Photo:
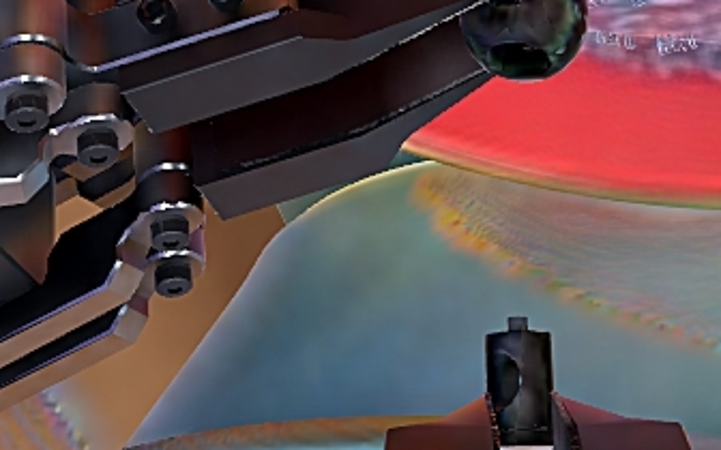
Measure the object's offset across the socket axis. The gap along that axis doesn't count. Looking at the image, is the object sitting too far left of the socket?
No
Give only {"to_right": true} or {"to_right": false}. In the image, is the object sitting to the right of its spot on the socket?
{"to_right": true}
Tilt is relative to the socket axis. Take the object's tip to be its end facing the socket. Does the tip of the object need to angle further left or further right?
Further right
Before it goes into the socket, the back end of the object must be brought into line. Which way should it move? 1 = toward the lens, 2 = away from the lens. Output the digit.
1
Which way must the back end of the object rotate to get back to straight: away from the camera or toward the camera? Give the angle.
Toward the camera, 14°
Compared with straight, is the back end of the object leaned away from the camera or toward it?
Away from the camera
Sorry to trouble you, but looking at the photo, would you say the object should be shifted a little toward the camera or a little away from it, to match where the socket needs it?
away
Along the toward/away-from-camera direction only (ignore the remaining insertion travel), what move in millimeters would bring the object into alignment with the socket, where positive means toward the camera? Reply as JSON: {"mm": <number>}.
{"mm": -2.5}
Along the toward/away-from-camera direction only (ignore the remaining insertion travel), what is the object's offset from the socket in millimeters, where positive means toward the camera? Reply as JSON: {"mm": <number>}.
{"mm": 2.5}
